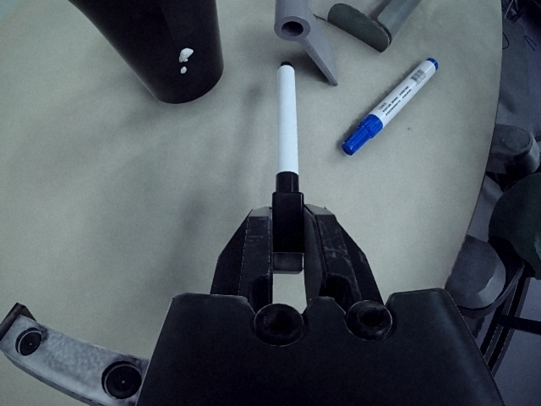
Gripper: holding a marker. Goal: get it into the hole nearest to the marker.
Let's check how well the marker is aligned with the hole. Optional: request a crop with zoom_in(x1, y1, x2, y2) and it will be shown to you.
zoom_in(200, 0, 350, 150)
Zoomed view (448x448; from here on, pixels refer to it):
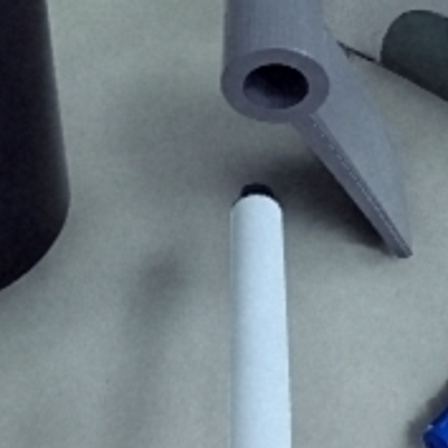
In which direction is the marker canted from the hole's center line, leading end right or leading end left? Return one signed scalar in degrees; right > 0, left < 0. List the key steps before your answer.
Leading end at x=255, y=196
50 mm back along its center line: x=259, y=402
If it were straight, that would be at x=255, y=433
The difference has a component of 4.7 px right
At about 6.39 px/mm, that's 4.7 / 6.39 = 0.7 mm
Its rear end leans asin(0.7 / 50) = 1° that way, so its leading end points left
Answer: -1
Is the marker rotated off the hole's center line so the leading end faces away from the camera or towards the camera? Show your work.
If it were straight, the marker would be seen about 50° from end-on
It's seen about 38° from end-on
Its rear end leans 50 - 38 = 12° towards the camera, so its leading end points away from the camera
Answer: Away
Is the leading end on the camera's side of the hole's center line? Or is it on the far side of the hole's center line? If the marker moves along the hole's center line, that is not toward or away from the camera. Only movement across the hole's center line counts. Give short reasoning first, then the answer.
Leading end at x=255, y=196, hole at x=275, y=87
Gap along the axis ≈ 15.0 mm
Pushed straight in, it lands at x=255, y=142
Its miss has a component of 54.8 px away from the camera
Scale that way ≈ 3.56 px/mm
Offset = 54.8 / 3.56 = 15.4 mm
Answer: Far side
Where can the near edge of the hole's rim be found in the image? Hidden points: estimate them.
x=275, y=63
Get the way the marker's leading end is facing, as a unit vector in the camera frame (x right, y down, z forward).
[0.02, -0.93, 0.37]
